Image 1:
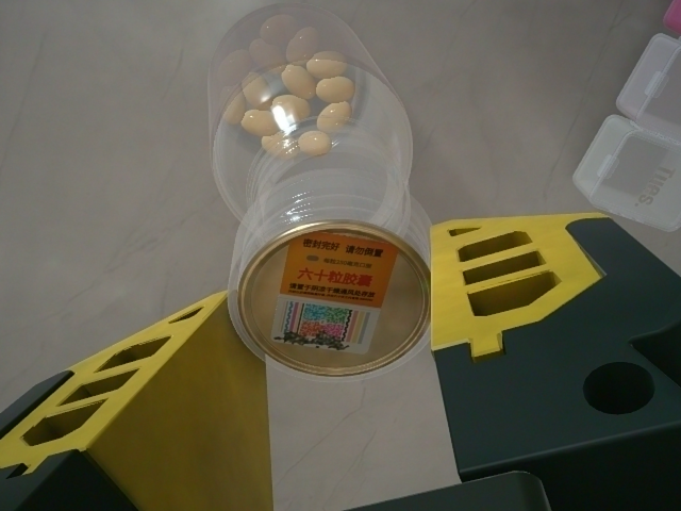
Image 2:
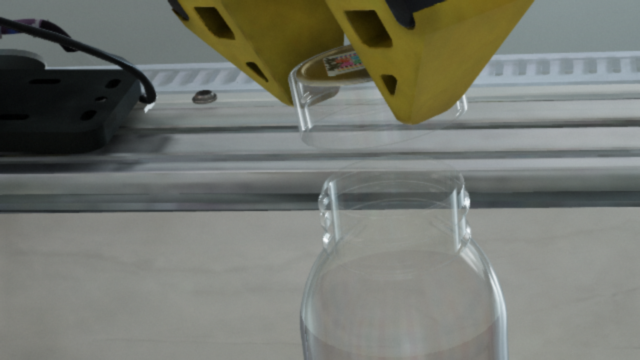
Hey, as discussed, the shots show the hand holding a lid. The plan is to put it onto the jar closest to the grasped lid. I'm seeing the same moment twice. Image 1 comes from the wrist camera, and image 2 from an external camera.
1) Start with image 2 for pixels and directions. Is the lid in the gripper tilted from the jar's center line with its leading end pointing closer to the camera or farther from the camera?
Closer
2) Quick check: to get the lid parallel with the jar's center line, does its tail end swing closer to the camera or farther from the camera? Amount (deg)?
Closer, 7°
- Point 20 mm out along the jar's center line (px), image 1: (350, 267)
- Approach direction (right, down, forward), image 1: [-0.16, -0.50, 0.85]
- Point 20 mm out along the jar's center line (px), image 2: (386, 105)
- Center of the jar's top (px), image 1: (334, 218)
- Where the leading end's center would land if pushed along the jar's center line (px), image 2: (388, 181)
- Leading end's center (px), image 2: (384, 120)
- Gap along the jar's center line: 15.5 mm
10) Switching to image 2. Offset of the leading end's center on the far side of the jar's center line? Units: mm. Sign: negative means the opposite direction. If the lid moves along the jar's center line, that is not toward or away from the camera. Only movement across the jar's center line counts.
1.9
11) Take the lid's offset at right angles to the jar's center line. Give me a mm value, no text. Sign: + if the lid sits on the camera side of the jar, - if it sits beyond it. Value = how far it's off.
-1.9
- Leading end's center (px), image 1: (335, 256)
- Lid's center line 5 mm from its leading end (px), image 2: (379, 99)
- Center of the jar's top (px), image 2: (392, 184)
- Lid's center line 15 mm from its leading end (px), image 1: (336, 305)
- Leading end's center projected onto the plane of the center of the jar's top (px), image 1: (324, 219)
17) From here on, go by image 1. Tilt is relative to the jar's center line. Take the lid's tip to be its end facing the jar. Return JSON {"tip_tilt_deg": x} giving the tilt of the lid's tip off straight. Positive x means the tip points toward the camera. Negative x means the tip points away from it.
{"tip_tilt_deg": 2}
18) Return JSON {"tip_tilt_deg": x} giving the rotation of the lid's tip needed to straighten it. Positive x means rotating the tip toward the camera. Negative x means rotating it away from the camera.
{"tip_tilt_deg": -2}
